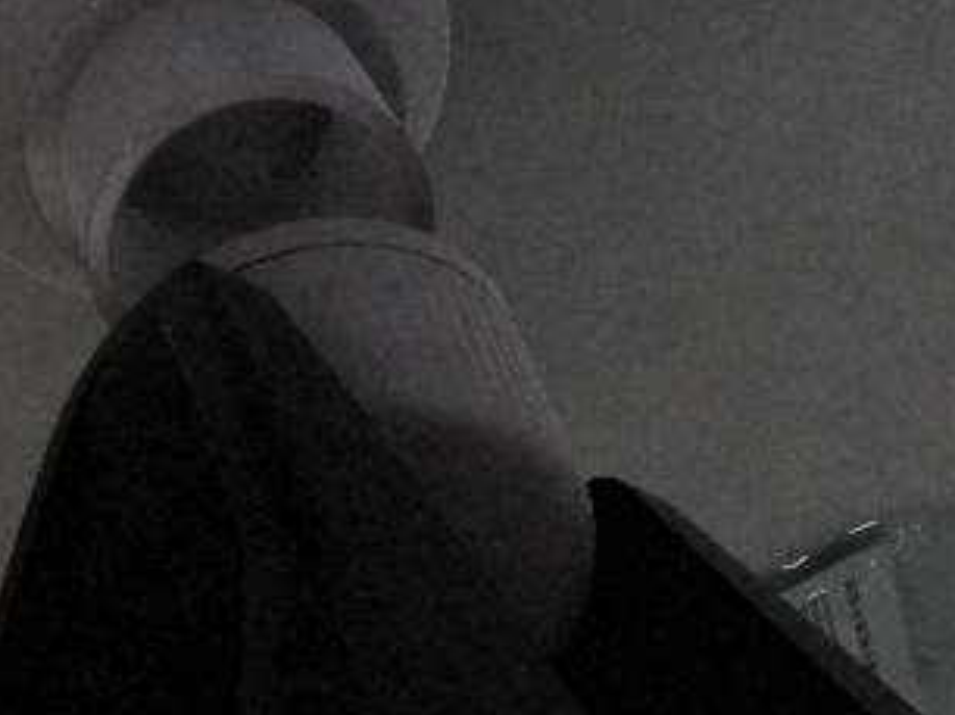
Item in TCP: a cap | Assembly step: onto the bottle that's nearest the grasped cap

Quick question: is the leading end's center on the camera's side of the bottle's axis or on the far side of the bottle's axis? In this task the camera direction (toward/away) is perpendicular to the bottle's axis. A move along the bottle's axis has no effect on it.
Far side
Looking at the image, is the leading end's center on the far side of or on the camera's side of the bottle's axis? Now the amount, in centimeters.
Far side, 1.11 cm
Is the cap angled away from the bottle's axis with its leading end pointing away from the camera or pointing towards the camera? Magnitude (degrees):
Towards, 5°
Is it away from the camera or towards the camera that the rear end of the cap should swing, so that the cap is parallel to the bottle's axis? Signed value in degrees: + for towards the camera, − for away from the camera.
+5
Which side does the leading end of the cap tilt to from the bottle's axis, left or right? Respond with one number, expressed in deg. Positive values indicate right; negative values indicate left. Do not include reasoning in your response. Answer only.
+4
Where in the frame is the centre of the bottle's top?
(266, 239)
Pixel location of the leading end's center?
(316, 399)
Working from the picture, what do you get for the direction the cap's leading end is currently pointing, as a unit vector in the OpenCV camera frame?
[-0.31, -0.43, 0.85]
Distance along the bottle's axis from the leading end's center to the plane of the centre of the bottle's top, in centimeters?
0.27 cm
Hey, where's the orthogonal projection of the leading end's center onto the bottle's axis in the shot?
(273, 256)
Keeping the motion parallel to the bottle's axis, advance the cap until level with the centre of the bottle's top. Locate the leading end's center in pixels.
(308, 379)
